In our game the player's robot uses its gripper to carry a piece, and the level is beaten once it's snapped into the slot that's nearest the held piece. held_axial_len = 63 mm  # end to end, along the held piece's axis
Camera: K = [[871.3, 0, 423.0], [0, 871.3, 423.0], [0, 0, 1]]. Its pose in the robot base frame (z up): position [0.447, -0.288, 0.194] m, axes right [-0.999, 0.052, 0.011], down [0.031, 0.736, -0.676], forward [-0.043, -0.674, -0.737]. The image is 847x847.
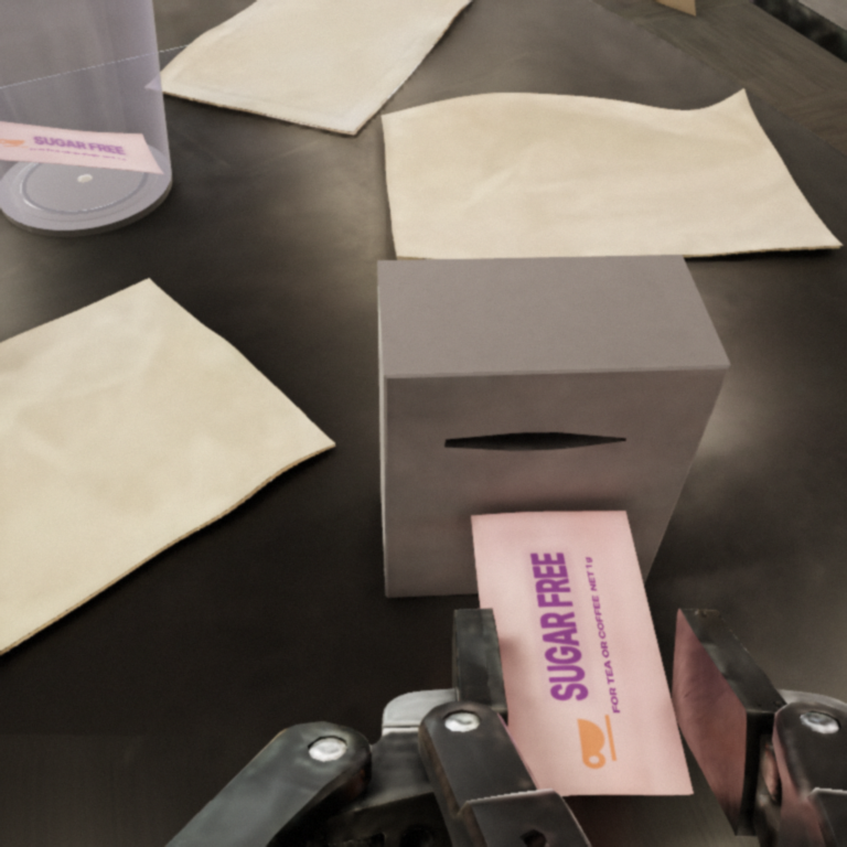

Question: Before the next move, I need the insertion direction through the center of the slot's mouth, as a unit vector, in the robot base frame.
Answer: [0.02, -1.00, 0.00]

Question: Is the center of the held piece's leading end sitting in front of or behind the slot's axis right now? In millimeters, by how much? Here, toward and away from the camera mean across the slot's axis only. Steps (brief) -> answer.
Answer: Leading end at (548, 511), slot at (536, 441)
Gap along the axis ≈ 2.1 mm
Pushed straight in, it lands at (547, 504)
Its miss has a component of 63.6 px away from the viewer
Scale that way ≈ 2.85 px/mm
Offset = 63.6 / 2.85 = 22.3 mm
Answer: Behind, 22.3 mm

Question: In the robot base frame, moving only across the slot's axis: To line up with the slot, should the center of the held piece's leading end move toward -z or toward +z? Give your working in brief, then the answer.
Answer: Move to the right ≈ 0.4 mm, along [-0.97, -0.02, 0.23]
Move away from the viewer ≈ -22.3 mm, along [-0.23, 0.00, -0.97]
z: 0.4 × 0.23 + -22.3 × -0.97 = 21.7 mm
Answer: +z

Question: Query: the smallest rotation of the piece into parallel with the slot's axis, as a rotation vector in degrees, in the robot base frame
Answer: [0, 0, 2]

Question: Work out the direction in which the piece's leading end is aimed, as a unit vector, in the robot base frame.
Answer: [-0.02, -1.00, 0.01]

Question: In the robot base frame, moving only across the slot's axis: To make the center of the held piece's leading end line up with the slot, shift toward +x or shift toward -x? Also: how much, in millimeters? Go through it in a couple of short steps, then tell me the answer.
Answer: Move to the right ≈ 0.4 mm, along [-0.97, -0.02, 0.23]
Move away from the viewer ≈ -22.3 mm, along [-0.23, 0.00, -0.97]
x: 0.4 × -0.97 + -22.3 × -0.23 = 4.7 mm
Answer: +x, 4.7 mm

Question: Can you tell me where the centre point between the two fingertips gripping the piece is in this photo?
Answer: (578, 655)

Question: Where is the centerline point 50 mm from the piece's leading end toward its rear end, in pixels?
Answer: (584, 729)

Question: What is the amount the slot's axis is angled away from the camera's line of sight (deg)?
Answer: 50°

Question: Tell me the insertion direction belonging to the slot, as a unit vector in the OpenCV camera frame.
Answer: [-0.07, -0.74, 0.67]

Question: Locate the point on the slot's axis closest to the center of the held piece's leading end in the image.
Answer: (537, 449)
